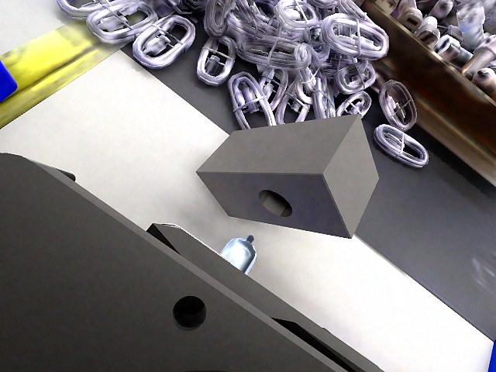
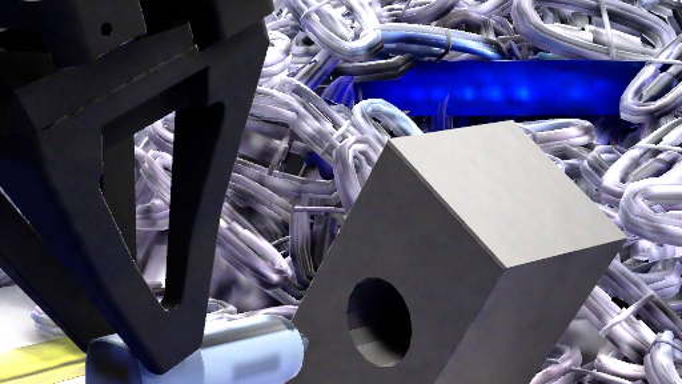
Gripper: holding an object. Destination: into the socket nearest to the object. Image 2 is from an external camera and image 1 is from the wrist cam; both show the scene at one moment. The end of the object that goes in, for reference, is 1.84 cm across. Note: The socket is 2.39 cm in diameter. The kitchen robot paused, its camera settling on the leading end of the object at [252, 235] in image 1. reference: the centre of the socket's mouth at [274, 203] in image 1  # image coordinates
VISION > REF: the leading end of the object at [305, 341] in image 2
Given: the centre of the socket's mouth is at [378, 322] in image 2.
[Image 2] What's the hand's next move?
It's lined up and straight, so slide it straight in.
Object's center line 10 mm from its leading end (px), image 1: [242, 249]
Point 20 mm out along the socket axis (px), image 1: [258, 228]
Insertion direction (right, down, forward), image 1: [0.54, -0.69, 0.49]
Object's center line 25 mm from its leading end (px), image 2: [231, 360]
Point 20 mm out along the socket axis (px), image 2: [324, 336]
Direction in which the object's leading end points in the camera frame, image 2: [0.71, -0.12, 0.70]
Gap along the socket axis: 26.0 mm
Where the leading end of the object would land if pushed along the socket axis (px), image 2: [377, 322]
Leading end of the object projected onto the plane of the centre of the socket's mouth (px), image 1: [274, 203]
